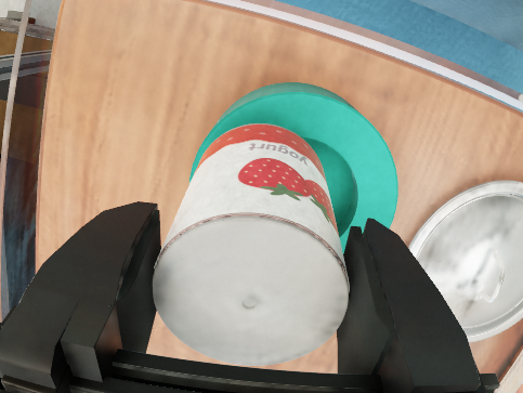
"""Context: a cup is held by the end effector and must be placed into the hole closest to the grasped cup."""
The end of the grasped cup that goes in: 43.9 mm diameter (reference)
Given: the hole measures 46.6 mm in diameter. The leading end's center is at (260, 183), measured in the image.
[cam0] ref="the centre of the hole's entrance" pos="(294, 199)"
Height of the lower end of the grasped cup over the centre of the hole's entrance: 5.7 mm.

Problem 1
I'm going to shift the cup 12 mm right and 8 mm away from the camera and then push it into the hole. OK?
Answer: No. Tilt the cup's back end 7° towards the camera, pivoting on its leading end. Then make that move, and slide it straight in.
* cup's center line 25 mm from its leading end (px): (257, 221)
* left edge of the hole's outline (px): (230, 199)
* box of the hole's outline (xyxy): [230, 136, 358, 256]
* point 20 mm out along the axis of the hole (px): (296, 223)
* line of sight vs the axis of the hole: 22°
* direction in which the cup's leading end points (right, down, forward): [0.07, -0.47, 0.88]
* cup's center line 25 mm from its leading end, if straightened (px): (257, 212)
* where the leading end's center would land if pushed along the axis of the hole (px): (261, 178)
